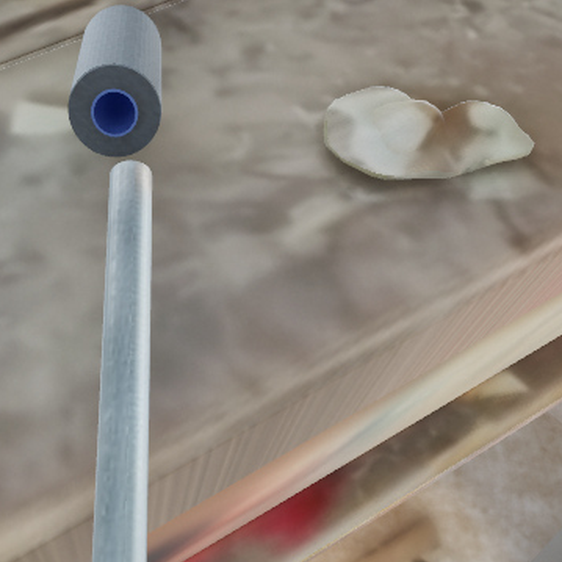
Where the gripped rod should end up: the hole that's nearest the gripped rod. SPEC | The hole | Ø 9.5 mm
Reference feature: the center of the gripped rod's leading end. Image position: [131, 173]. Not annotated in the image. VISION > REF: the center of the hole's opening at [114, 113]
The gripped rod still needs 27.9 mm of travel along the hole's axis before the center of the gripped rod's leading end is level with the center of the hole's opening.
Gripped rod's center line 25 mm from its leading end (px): [127, 276]
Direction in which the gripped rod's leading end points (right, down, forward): [0.02, -0.90, 0.44]
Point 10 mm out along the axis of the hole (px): [112, 132]
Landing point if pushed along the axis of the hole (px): [134, 114]
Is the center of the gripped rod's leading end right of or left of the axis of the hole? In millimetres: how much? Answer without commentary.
5 mm right
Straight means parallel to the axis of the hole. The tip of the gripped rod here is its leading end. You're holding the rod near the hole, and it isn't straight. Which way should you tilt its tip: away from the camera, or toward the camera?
away
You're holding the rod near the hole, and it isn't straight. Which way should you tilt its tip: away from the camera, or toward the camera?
away
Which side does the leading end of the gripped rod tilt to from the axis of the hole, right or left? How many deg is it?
2 deg left
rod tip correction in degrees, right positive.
2
